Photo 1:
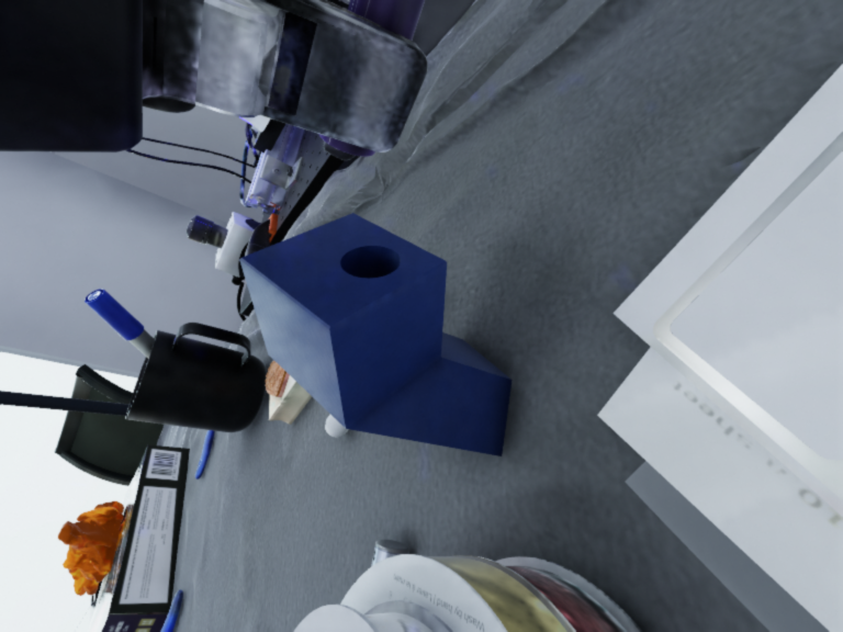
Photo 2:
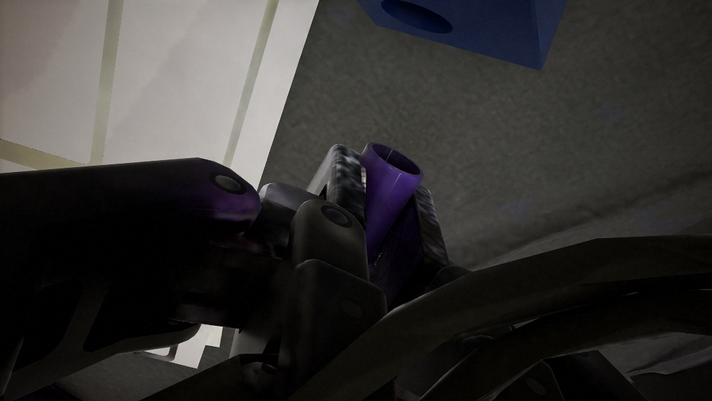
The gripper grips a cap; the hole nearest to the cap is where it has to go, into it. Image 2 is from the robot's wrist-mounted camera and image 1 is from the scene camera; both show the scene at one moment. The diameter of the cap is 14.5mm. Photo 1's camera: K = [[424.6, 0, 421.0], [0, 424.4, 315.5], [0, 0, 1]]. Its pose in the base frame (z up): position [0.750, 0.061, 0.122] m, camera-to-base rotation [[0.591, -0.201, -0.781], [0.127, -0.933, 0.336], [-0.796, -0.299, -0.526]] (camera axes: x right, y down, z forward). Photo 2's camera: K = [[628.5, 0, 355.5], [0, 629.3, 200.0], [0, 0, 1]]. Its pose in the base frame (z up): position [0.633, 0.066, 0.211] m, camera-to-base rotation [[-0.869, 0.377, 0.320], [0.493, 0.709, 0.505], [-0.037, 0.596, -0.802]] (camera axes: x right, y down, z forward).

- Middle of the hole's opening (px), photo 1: [370, 261]
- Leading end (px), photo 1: [347, 142]
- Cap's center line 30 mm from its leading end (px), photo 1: [386, 2]
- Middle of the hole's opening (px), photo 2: [416, 17]
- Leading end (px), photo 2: [396, 159]
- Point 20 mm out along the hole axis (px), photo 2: [385, 102]
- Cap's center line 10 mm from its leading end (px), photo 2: [374, 196]
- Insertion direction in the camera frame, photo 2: [0.35, -0.94, -0.02]
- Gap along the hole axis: 31.0 mm
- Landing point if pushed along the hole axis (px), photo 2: [446, 25]
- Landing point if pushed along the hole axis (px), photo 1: [357, 251]
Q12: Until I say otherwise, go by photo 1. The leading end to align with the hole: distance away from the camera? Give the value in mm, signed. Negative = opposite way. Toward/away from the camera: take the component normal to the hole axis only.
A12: -5.9
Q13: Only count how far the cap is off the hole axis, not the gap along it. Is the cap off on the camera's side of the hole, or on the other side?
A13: the other side
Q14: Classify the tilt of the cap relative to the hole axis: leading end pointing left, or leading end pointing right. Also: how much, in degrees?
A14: Left, 20.9°
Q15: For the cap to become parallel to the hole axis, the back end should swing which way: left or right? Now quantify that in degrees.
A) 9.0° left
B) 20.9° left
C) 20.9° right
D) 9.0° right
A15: B
